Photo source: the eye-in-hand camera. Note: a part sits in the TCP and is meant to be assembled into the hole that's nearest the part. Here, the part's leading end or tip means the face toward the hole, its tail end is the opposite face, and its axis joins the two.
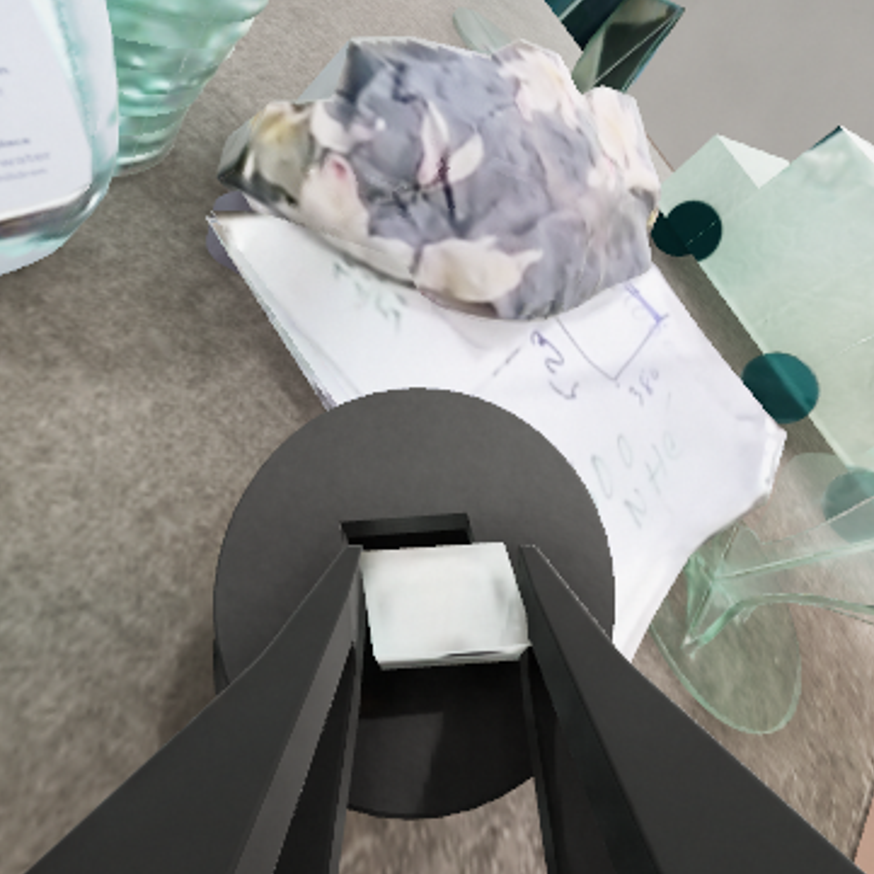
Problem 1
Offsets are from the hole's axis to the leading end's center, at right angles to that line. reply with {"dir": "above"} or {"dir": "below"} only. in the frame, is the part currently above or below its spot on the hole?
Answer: {"dir": "below"}

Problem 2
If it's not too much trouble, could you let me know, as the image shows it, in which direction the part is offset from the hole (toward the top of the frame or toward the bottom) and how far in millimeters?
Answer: Toward the bottom of the frame, 9.9 mm

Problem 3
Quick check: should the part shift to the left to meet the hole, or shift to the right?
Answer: It should shift to the left.

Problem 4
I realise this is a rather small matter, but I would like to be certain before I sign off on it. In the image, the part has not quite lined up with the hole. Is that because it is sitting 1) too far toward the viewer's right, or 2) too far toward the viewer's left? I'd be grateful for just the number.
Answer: 1
